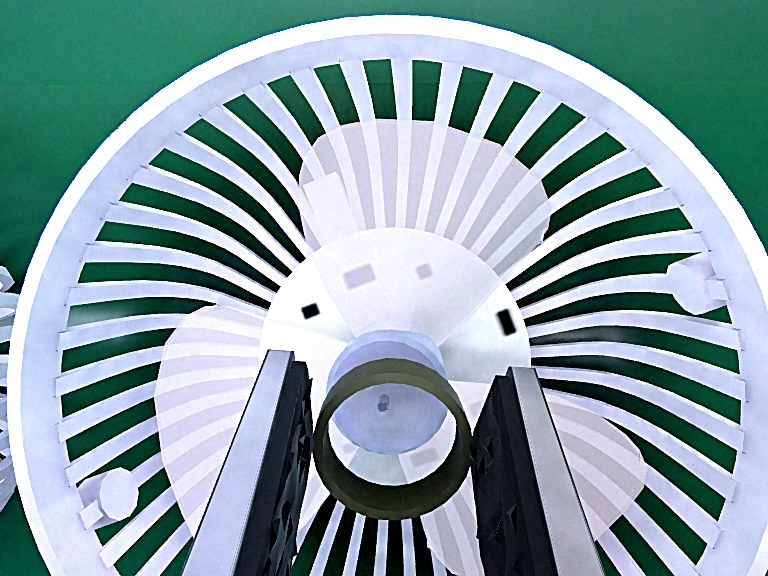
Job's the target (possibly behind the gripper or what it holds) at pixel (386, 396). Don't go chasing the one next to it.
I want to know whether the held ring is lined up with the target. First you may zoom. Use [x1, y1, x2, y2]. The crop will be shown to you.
[310, 316, 570, 576]
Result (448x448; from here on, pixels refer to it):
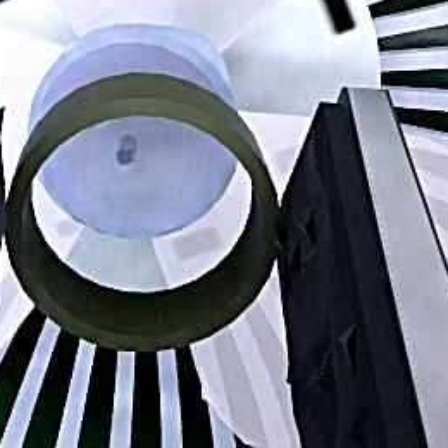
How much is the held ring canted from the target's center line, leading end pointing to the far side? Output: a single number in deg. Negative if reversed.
-6.0
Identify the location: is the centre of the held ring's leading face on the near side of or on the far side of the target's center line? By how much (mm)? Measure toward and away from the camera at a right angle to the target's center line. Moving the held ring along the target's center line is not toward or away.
0.7 mm to the near side
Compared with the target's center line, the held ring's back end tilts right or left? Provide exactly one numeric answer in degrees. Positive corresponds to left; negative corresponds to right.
-4.5
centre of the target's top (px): (132, 139)
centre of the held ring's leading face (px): (141, 193)
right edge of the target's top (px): (236, 158)
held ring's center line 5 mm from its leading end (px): (141, 216)
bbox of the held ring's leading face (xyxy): [15, 73, 268, 306]
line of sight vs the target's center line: 18.3°
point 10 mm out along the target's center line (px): (127, 164)
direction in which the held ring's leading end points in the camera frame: [0.01, -0.18, 0.98]
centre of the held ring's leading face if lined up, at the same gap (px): (121, 195)
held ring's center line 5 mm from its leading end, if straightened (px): (139, 211)
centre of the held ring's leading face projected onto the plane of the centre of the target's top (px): (149, 137)
